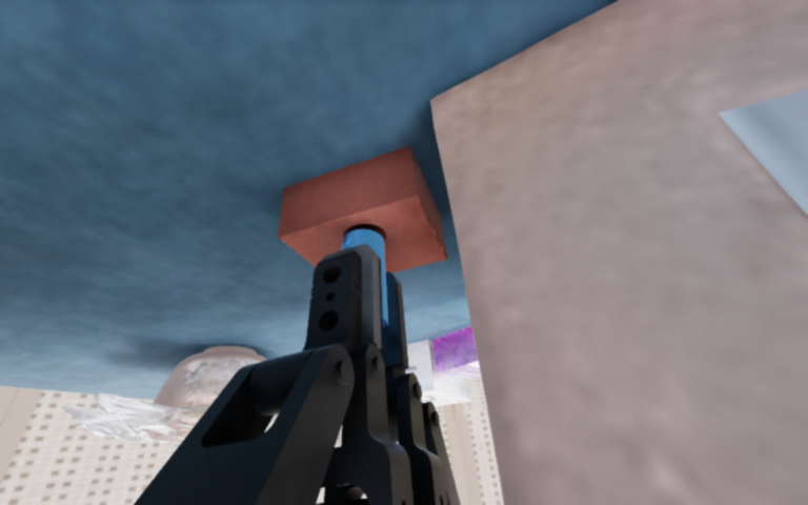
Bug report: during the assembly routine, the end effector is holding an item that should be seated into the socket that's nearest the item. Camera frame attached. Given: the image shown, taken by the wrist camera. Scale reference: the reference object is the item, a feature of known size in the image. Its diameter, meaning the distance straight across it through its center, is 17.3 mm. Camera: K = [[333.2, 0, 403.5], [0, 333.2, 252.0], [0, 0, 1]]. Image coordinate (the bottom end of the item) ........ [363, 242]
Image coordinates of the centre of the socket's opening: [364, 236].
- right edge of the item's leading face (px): [384, 242]
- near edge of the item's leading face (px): [362, 228]
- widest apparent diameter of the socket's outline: 44 px
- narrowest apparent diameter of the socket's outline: 25 px
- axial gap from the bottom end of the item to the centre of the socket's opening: 3.6 mm
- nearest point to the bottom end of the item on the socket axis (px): [365, 244]
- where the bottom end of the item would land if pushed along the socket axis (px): [363, 235]

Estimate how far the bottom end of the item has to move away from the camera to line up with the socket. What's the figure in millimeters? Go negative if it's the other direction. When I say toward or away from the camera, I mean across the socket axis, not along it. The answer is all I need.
1.4

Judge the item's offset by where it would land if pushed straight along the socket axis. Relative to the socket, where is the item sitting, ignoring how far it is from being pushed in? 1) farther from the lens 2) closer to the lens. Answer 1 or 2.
2

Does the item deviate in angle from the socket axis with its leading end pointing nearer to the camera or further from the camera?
further

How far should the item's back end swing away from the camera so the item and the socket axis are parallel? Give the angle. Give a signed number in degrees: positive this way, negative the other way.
5
